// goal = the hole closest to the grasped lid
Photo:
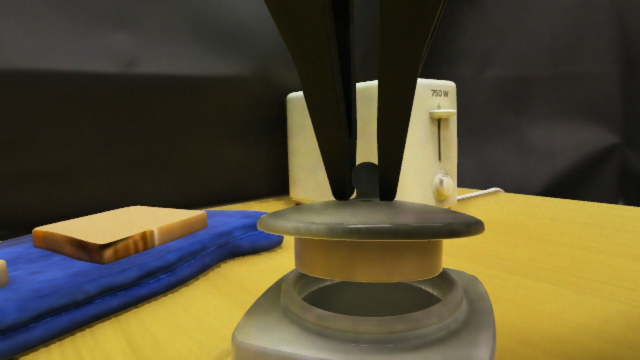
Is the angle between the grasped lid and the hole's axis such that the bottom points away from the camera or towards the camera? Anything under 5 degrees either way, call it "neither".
Towards
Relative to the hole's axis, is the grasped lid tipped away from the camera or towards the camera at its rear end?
Away
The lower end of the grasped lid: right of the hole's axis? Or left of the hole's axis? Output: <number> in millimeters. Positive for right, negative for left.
-0.5
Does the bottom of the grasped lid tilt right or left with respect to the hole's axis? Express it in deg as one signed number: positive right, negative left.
-1
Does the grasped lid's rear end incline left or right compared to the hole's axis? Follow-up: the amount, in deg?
Right, 1 degree
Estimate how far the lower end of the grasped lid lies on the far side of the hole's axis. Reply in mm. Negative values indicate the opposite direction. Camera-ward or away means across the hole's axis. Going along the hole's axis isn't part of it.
-6.5
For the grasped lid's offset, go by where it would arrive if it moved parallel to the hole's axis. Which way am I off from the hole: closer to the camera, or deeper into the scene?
Closer to the camera.
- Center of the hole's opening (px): [369, 280]
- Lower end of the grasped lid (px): [367, 267]
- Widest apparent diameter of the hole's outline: 154 px
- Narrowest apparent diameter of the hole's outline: 59 px
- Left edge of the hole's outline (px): [294, 279]
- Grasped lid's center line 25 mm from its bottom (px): [367, 168]
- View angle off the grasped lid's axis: 80 degrees
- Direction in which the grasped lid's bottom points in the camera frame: [-0.01, 1.00, -0.04]
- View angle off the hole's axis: 68 degrees
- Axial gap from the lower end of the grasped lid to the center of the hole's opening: 5.9 mm
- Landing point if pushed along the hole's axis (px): [367, 289]
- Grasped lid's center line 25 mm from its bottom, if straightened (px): [364, 169]
